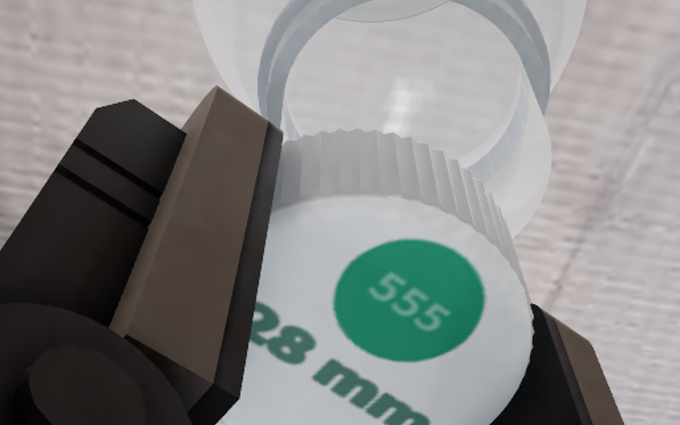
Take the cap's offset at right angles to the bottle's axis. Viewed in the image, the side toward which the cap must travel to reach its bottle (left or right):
Right
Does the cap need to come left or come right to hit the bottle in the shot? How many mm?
Right, 6.1 mm
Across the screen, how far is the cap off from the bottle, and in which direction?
6.1 mm to the left
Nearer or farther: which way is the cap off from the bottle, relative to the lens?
Farther
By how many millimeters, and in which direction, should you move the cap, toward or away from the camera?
8.7 mm toward the camera
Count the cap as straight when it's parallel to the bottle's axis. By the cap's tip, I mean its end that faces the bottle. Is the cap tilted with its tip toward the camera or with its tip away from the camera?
It's tilted 6.6° with its tip away from the camera.
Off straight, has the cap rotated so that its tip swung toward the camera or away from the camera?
Away from the camera
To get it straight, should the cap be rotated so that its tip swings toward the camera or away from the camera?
Toward the camera
